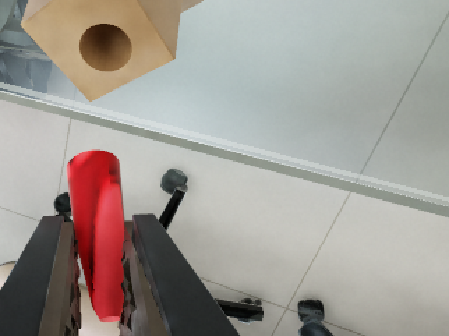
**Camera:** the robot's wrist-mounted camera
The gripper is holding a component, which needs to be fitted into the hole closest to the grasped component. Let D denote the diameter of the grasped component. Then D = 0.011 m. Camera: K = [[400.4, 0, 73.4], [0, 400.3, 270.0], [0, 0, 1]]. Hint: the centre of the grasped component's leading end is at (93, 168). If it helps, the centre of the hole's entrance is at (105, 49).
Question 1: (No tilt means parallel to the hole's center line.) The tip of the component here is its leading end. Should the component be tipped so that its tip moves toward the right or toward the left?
Its tip should move toward the right.

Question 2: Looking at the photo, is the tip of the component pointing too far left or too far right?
It's pointing too far left.

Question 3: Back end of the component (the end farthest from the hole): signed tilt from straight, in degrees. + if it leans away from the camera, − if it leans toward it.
-3°

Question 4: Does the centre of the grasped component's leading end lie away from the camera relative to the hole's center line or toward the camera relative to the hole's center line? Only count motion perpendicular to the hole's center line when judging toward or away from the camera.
away

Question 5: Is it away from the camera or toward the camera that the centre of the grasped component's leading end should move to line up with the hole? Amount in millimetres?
1.0 mm toward

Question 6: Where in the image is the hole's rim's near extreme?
(110, 24)

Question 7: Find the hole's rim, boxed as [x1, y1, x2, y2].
[79, 23, 132, 71]

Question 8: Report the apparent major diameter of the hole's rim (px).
54

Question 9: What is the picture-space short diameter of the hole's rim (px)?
48

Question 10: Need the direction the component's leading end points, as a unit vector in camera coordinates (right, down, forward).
[-0.07, -0.91, 0.40]

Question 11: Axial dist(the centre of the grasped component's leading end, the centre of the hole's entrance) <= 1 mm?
no

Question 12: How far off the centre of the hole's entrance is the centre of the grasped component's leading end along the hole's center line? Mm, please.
32.6 mm

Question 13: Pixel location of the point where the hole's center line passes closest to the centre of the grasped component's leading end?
(81, 162)

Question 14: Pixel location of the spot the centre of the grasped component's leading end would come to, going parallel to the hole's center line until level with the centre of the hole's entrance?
(115, 55)
